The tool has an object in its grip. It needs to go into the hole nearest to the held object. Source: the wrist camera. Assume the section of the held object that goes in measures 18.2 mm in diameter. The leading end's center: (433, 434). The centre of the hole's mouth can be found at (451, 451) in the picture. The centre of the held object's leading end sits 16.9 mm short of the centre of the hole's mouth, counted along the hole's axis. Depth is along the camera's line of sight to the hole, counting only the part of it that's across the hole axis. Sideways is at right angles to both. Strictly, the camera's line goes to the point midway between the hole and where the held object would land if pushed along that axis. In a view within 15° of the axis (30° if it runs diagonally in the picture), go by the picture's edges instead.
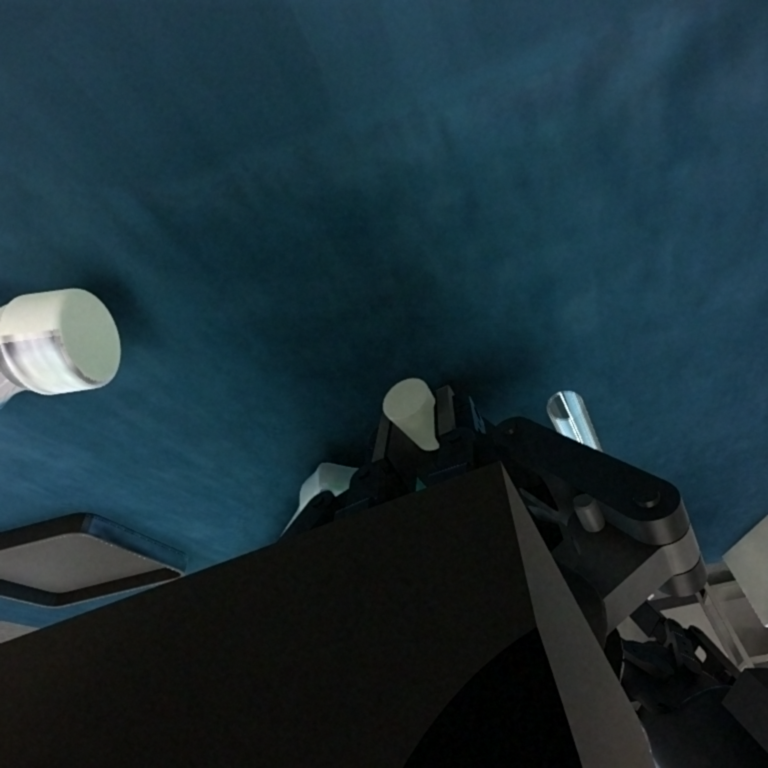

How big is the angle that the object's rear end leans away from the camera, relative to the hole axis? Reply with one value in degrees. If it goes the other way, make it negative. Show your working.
If it were straight, the object would be seen about 38° from end-on
It's seen about 42° from end-on
Its rear end leans 42 - 38 = 4° further from the camera, so its leading end points nearer to the camera
Answer: 4
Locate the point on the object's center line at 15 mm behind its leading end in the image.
(418, 415)
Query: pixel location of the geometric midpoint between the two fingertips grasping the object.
(425, 424)
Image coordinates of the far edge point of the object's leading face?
(424, 425)
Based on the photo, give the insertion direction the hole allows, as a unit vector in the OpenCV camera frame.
[0.50, 0.54, 0.68]
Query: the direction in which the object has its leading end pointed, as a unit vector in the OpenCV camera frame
[0.49, 0.61, 0.63]
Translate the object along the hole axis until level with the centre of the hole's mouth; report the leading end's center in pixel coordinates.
(449, 452)
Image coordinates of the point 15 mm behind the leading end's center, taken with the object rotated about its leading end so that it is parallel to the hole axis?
(418, 417)
